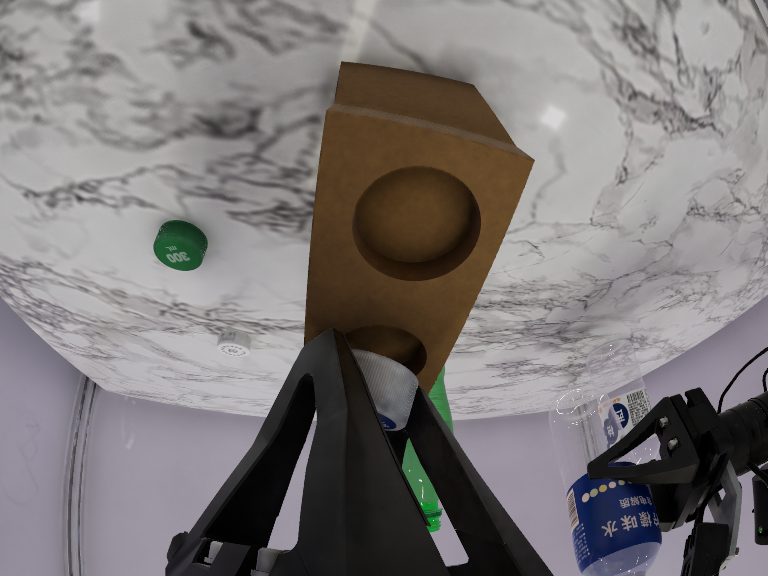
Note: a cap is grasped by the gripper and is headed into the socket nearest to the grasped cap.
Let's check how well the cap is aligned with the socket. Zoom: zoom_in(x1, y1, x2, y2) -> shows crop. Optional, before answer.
zoom_in(250, 250, 470, 470)
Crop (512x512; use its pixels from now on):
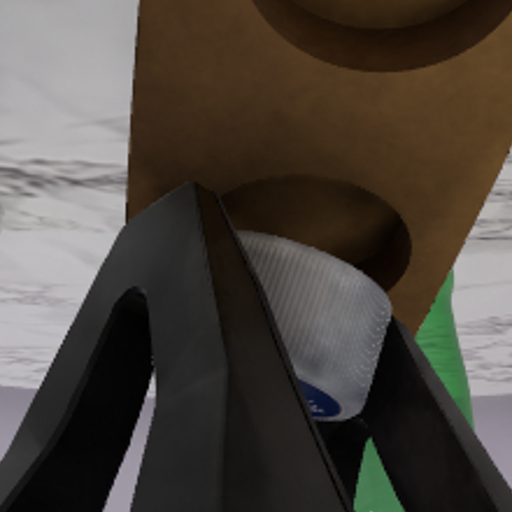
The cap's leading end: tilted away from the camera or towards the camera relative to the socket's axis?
towards
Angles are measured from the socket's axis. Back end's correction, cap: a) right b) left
a
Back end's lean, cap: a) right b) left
b
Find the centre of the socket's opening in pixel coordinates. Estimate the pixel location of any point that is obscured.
[300, 254]
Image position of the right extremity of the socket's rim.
[410, 257]
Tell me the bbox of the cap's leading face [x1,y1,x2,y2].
[183, 228, 391, 329]
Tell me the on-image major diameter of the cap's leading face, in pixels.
219 px
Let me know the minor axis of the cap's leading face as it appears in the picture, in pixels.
79 px
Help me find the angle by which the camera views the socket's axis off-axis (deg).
50°
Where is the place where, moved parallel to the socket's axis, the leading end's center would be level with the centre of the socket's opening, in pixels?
[287, 252]
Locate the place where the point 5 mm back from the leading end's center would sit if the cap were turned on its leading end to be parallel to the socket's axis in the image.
[284, 313]
